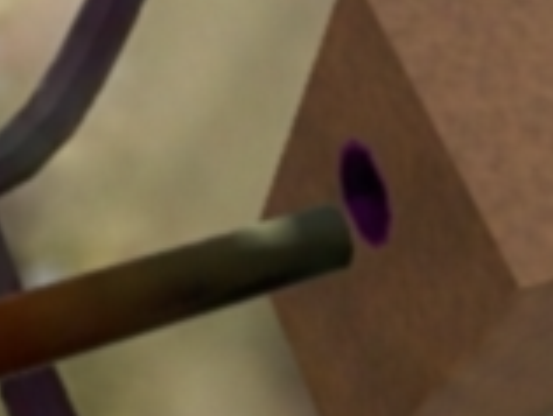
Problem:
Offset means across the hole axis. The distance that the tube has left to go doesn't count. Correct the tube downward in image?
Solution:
No

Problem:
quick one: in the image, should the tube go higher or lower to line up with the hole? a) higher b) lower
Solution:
a

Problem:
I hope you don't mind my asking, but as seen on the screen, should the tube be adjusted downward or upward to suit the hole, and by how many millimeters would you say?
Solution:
Upward, 2.7 mm

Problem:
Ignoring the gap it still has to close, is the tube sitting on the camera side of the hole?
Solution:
Yes

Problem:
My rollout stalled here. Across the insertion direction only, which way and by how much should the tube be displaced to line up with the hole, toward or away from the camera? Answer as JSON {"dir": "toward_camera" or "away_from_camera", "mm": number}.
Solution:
{"dir": "away_from_camera", "mm": 5.8}

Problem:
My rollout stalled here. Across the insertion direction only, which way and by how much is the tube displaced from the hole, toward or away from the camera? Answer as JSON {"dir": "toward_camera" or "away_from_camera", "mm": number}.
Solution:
{"dir": "toward_camera", "mm": 5.8}
